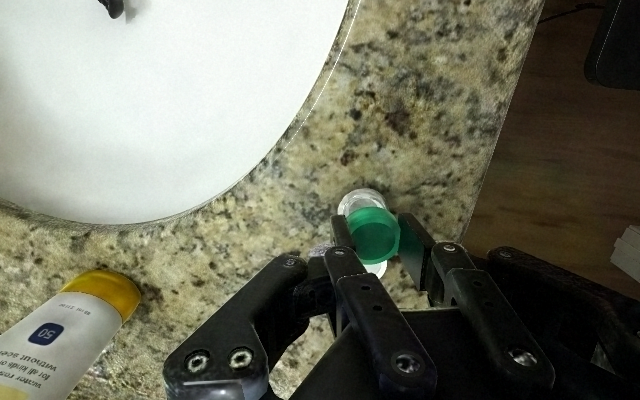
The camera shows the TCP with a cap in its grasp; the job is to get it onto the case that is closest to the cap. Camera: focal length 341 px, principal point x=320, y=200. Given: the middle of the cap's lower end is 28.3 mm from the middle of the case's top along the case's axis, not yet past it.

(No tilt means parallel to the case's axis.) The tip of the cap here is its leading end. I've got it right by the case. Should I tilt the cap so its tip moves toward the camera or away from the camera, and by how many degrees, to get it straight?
Tip away from the camera, 8°
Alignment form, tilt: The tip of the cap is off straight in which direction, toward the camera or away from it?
The tip is off straight by 8° toward the camera.
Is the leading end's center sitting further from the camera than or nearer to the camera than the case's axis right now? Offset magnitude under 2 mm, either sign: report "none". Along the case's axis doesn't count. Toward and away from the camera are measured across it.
nearer
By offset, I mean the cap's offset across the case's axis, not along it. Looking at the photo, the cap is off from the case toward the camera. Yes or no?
Yes
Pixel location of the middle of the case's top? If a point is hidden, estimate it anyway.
x=364, y=216
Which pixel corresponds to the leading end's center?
x=368, y=231
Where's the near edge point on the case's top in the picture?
x=360, y=196
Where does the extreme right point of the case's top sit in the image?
x=386, y=212
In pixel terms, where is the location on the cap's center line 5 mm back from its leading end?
x=370, y=237
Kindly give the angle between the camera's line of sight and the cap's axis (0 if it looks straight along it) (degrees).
37°
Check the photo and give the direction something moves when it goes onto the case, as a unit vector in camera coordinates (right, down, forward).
[0.03, -0.39, 0.92]
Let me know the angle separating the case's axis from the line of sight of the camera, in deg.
26°
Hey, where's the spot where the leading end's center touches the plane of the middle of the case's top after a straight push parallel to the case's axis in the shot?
x=363, y=209
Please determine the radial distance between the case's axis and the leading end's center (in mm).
5.2 mm
